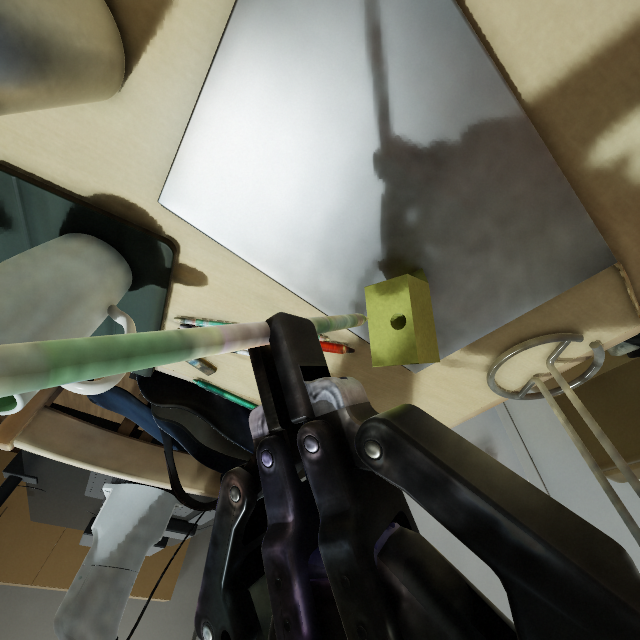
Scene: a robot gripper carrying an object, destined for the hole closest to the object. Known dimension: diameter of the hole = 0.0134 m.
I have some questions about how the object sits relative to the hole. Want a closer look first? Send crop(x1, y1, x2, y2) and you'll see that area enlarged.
crop(330, 280, 430, 380)
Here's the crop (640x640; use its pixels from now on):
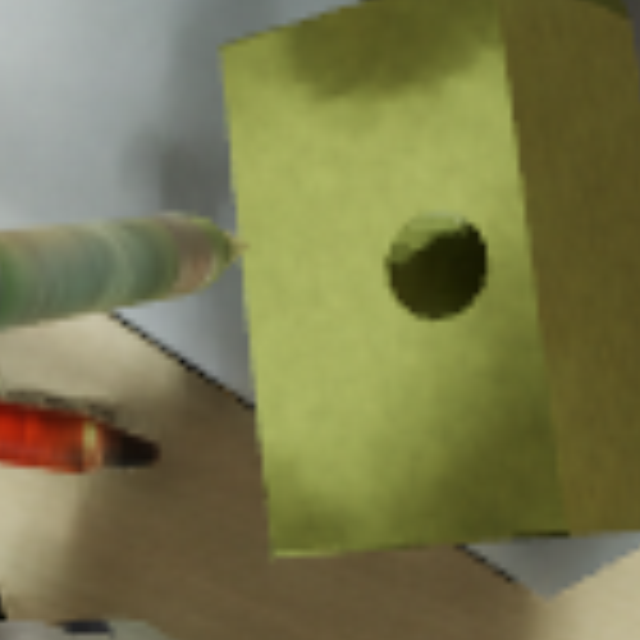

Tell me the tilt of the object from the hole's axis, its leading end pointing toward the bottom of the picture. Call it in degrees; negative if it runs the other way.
-6

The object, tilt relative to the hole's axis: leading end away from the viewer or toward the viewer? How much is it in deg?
15° away

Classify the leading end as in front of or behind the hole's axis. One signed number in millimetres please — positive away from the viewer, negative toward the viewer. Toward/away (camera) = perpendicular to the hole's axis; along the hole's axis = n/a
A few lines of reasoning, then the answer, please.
Leading end at [241, 246], hole at [436, 265]
Gap along the axis ≈ 34.2 mm
Pushed straight in, it lands at [397, 270]
Its miss has a component of 37.1 px away from the viewer
Scale that way ≈ 7.37 px/mm
Offset = 37.1 / 7.37 = 5.0 mm
Answer: 5.0

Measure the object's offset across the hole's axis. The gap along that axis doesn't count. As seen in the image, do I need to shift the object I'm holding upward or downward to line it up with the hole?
upward

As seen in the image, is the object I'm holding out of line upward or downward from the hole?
downward

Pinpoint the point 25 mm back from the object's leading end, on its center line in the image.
[155, 258]

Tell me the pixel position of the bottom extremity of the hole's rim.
[426, 320]

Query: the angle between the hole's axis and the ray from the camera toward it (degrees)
28

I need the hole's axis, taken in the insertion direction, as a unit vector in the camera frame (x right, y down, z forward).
[0.69, 0.08, 0.72]
